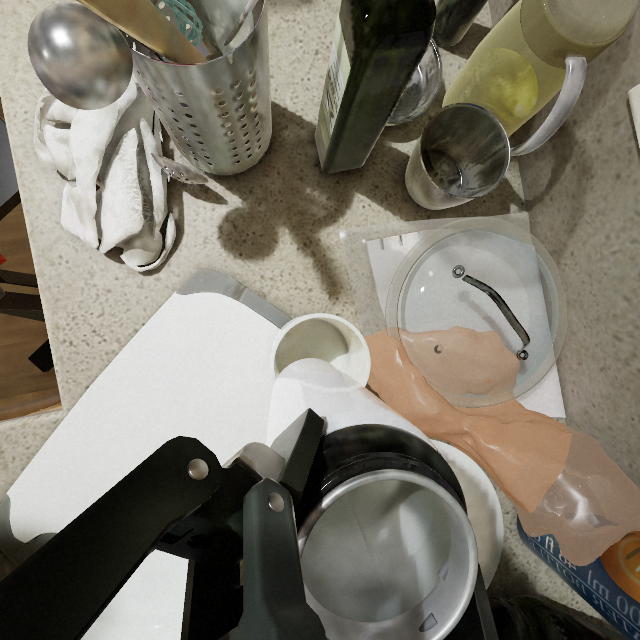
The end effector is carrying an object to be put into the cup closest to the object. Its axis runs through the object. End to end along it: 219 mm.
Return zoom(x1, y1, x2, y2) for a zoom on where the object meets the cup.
zoom(140, 190, 490, 540)
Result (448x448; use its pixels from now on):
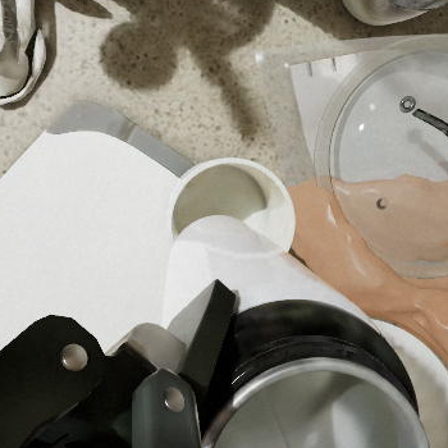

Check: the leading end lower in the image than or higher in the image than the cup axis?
Lower

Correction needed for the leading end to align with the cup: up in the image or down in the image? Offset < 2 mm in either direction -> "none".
Up
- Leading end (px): (218, 264)
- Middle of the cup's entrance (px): (232, 222)
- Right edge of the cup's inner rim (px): (290, 222)
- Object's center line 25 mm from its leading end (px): (222, 272)
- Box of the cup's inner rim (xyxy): [171, 164, 289, 282]
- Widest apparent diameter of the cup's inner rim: 121 px
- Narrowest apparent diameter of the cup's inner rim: 117 px
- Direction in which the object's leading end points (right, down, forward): [-0.13, 0.00, 0.99]
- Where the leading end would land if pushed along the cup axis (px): (217, 263)
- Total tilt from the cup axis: 1°
